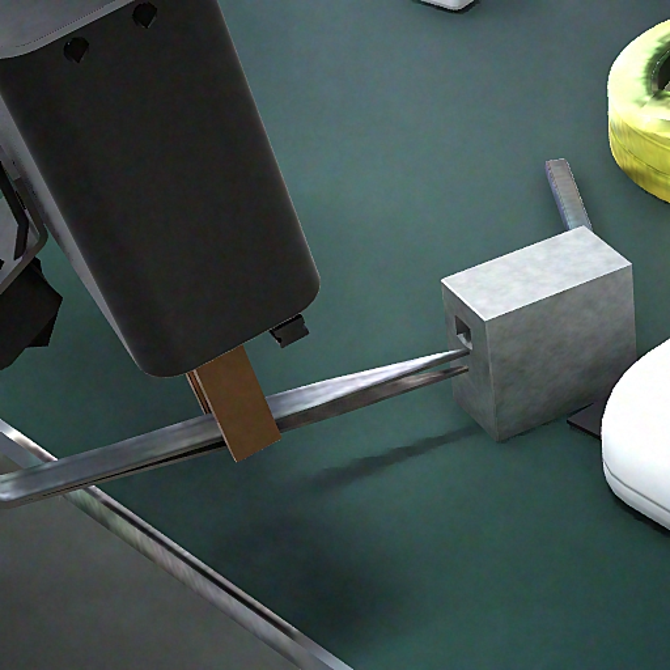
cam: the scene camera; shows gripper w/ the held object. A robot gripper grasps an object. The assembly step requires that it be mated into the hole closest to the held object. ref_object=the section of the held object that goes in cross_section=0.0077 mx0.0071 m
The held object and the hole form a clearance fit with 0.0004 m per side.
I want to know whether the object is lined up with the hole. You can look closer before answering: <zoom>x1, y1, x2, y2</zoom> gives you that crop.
<zoom>330, 290, 500, 460</zoom>
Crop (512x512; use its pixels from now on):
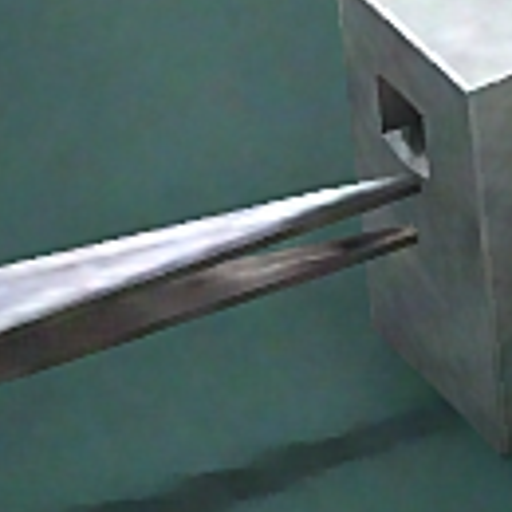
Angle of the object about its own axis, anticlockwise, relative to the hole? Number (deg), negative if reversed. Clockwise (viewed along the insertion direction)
-6
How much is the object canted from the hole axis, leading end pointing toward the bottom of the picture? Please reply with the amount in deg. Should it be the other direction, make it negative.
+5
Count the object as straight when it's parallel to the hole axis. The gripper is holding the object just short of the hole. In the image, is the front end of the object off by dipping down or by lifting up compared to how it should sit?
down
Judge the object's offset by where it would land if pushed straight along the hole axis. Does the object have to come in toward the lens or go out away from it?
out
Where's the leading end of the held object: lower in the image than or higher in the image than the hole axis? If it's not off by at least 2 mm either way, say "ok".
lower
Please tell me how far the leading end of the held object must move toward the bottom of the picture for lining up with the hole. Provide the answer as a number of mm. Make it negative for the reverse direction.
-7.1
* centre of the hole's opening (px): (402, 128)
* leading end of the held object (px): (416, 207)
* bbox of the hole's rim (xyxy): [376, 75, 428, 176]
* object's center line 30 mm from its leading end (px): (106, 297)
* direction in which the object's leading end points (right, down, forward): [0.92, -0.26, 0.28]
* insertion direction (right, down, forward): [0.89, -0.34, 0.31]
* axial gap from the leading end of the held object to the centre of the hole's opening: 2.4 mm
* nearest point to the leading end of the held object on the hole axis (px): (379, 137)
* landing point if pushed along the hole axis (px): (439, 198)
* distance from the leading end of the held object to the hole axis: 7.3 mm
